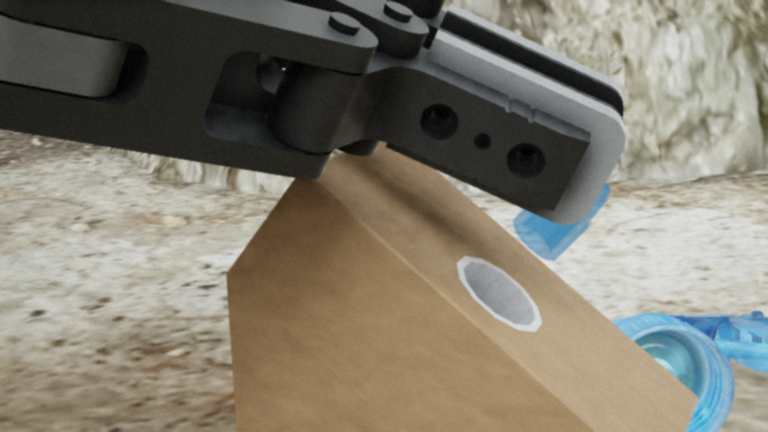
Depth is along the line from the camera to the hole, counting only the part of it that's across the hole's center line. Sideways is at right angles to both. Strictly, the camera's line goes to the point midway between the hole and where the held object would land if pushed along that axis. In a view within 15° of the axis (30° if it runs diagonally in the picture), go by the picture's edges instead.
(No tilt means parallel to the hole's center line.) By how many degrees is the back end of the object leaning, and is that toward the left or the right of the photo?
4°, toward the right.

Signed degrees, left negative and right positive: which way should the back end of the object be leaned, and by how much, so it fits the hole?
-4°

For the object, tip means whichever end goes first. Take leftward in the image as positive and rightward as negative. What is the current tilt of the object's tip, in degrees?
4°

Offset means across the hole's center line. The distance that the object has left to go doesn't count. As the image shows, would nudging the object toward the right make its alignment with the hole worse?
No

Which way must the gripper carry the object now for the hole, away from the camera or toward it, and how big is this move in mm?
Away from the camera, 2.0 mm.

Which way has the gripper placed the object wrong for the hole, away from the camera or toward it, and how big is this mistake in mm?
Toward the camera, 2.0 mm.

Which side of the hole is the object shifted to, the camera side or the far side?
The camera side, 2.0 mm.
